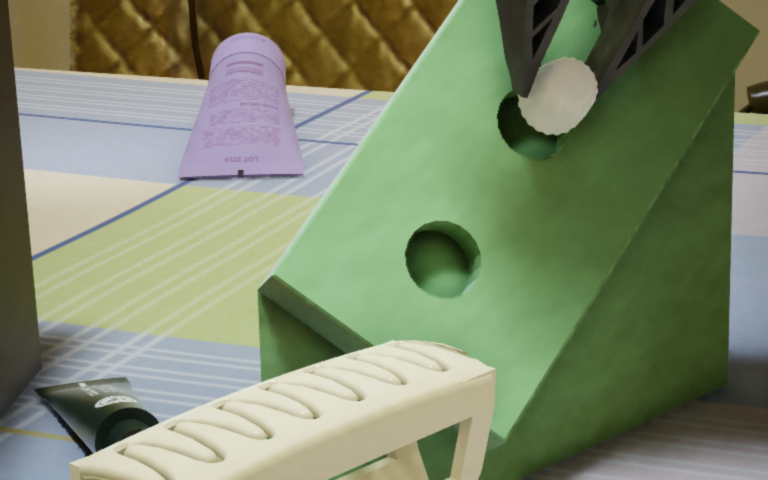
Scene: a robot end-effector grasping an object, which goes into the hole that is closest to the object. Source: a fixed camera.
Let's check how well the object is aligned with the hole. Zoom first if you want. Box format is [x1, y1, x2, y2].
[470, 30, 640, 200]
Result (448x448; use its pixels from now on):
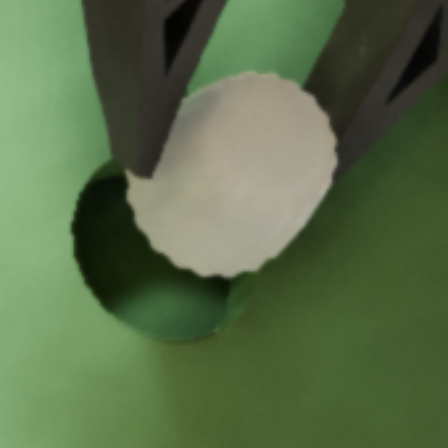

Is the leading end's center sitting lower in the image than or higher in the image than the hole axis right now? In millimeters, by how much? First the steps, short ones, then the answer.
Leading end at (212, 189), hole at (168, 241)
Gap along the axis ≈ 9.5 mm
Pushed straight in, it lands at (173, 223)
Its miss has a component of 18.8 px up in the image
Scale that way ≈ 11.13 px/mm
Offset = 18.8 / 11.13 = 1.7 mm
Answer: Higher, 1.7 mm

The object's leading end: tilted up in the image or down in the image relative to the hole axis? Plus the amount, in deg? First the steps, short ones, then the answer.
Leading end at (212, 189)
10 mm back along its center line: (254, 153)
If it were straight, that would be at (254, 152)
The difference has a component of 1.7 px down in the image
At about 11.52 px/mm, that's 1.7 / 11.52 = 0.1 mm
Its rear end leans asin(0.1 / 10) = 1° that way, so its leading end points up in the image
Answer: Up, 1°
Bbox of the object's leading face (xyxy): [125, 101, 298, 277]
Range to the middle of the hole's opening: 47.8 cm
